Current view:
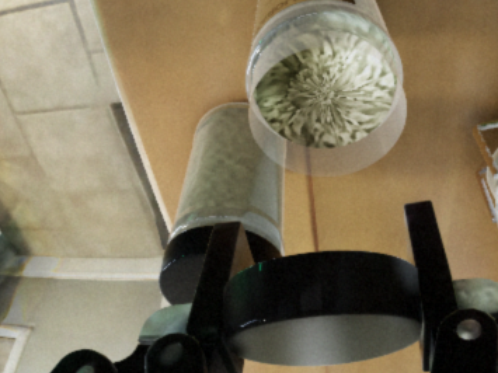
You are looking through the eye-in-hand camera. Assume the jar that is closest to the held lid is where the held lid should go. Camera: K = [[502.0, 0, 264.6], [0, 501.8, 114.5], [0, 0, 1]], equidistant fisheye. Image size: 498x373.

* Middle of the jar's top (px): [325, 94]
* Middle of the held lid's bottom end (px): [322, 292]
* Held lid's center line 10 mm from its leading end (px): [325, 333]
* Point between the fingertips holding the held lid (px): [326, 236]
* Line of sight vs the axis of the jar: 33 degrees
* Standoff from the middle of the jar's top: 46.8 mm
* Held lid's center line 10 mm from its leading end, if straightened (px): [324, 329]
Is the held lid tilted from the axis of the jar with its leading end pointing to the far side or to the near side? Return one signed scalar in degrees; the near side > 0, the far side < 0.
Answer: 14
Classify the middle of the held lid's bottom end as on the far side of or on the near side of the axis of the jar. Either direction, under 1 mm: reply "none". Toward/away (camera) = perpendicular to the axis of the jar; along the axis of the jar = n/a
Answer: Far side
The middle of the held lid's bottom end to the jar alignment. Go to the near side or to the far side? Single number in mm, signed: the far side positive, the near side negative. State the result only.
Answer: -22.5
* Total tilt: 14 degrees
